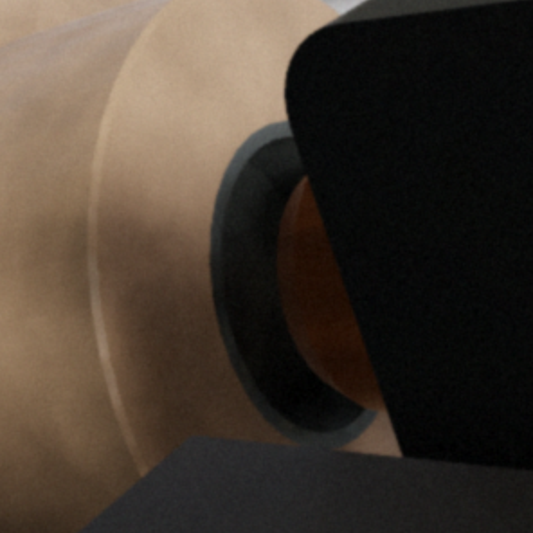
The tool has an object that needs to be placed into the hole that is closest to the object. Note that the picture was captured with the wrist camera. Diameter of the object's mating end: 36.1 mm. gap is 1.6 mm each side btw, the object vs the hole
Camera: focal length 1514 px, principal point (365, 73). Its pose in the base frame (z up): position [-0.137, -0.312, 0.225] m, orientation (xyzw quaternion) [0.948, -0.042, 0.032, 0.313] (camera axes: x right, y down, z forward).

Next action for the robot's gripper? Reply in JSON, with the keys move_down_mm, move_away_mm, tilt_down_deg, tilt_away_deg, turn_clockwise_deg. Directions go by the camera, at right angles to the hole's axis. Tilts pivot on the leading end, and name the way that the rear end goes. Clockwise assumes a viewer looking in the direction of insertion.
{"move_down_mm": -0.2, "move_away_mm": -3.9, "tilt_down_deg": -1, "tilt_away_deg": 1, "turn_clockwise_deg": 0}
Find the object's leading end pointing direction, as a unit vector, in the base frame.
[-0.82, -0.42, -0.38]
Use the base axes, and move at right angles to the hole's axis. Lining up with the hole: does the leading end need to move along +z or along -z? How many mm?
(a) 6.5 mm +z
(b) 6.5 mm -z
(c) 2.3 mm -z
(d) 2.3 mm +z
d
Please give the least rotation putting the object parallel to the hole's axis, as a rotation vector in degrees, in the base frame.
[-1, 2, 0]
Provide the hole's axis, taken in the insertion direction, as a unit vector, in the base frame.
[-0.83, -0.42, -0.36]
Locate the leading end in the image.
(344, 277)
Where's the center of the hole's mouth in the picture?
(313, 281)
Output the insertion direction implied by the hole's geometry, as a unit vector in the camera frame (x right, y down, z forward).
[-0.83, 0.21, 0.51]
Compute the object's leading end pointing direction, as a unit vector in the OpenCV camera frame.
[-0.83, 0.19, 0.53]
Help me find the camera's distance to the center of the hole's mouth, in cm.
20.4 cm
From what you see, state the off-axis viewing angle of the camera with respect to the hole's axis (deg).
56
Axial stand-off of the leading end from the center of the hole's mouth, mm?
2.5 mm
